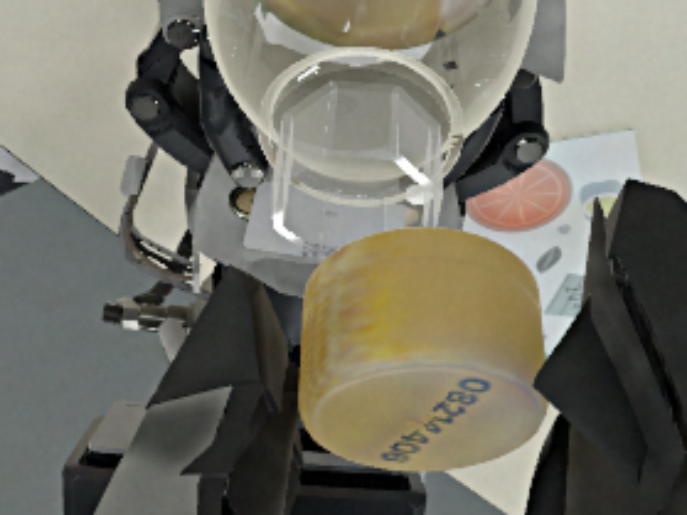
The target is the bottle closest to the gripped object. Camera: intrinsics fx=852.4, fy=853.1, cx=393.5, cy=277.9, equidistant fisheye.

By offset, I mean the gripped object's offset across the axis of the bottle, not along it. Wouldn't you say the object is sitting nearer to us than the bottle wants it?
No
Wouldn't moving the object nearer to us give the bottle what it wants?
Yes
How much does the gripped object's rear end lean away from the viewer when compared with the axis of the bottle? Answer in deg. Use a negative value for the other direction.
1.0
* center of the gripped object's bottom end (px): [421, 301]
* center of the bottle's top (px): [355, 212]
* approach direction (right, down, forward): [0.00, -0.78, 0.62]
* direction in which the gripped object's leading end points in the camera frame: [0.00, -0.79, 0.61]
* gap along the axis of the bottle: 14.0 mm
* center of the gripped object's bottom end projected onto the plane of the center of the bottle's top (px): [419, 218]
